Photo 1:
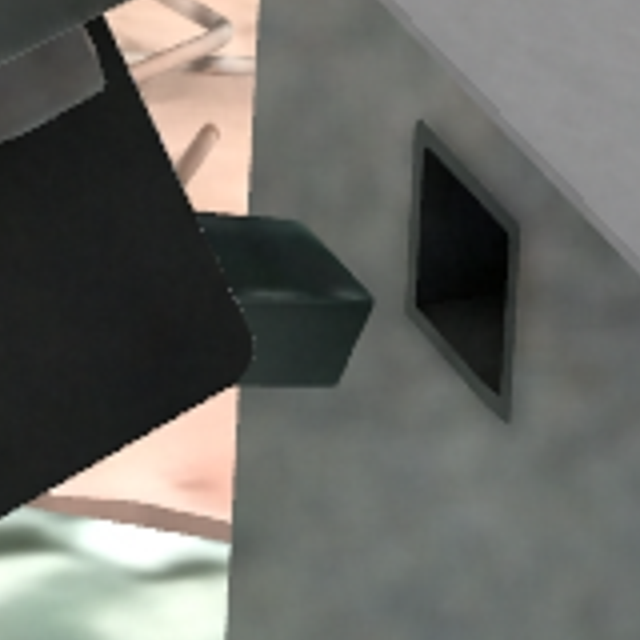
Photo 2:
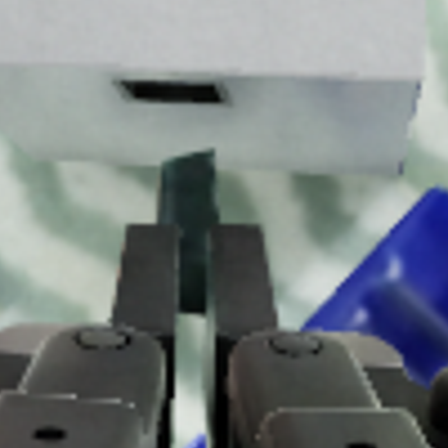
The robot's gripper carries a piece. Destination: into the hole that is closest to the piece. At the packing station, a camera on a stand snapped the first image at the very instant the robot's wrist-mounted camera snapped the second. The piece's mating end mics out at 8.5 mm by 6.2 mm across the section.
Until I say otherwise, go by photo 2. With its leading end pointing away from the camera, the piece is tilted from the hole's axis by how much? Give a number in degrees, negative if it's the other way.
+14
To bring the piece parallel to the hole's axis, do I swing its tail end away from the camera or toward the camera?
Away
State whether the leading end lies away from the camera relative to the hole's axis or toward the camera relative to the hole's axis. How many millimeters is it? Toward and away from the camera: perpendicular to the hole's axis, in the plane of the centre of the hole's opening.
Toward, 1 mm
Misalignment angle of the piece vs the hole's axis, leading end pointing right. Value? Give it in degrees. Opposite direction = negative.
+1
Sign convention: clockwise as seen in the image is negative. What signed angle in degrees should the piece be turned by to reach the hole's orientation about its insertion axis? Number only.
15
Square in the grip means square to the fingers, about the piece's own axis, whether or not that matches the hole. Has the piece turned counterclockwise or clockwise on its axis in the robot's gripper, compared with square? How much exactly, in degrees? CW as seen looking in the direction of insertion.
Clockwise, 7°
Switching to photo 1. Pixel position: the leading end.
[346, 318]
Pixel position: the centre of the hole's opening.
[461, 271]
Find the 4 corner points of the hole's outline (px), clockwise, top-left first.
[423, 141], [511, 236], [500, 402], [413, 305]
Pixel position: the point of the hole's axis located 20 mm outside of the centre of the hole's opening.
[123, 316]
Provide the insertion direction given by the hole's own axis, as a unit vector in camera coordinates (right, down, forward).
[0.92, -0.10, 0.37]
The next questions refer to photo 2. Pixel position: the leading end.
[195, 156]
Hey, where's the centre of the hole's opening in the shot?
[172, 92]
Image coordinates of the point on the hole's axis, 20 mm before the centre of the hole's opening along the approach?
[161, 243]
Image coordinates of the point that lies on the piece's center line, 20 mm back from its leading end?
[183, 301]
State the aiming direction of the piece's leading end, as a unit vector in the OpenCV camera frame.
[0.06, -0.89, 0.46]
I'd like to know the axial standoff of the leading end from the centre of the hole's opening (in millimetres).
8 mm
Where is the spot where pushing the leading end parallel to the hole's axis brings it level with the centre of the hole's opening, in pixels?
[200, 93]
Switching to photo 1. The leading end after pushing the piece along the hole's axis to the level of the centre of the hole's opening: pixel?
[487, 299]
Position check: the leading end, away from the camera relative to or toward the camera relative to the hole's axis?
Toward
